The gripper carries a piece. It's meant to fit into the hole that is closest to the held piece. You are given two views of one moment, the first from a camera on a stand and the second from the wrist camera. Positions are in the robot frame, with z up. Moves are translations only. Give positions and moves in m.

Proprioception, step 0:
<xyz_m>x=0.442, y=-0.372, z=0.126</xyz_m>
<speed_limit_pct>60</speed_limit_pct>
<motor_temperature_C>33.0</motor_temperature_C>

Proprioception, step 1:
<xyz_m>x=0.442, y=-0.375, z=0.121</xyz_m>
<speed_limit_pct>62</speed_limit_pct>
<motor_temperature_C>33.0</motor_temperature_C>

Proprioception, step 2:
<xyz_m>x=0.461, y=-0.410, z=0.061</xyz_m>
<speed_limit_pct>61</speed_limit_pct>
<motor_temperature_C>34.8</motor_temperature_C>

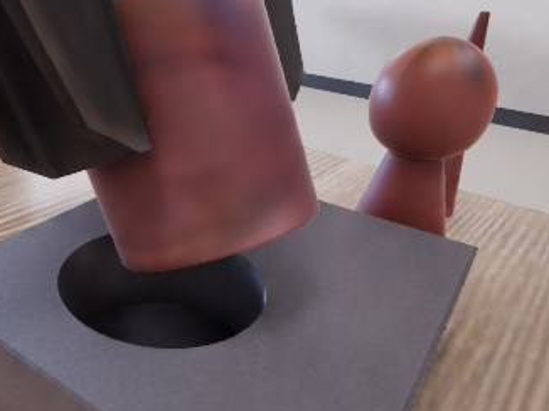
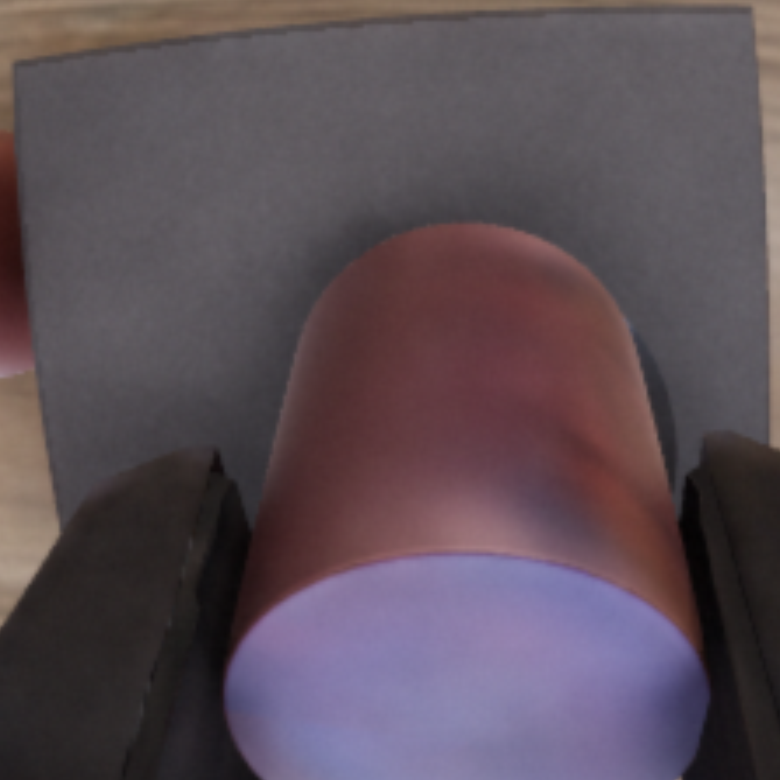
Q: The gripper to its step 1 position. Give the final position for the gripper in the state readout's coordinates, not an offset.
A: x=0.442, y=-0.375, z=0.121
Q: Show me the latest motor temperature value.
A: 34.8 C
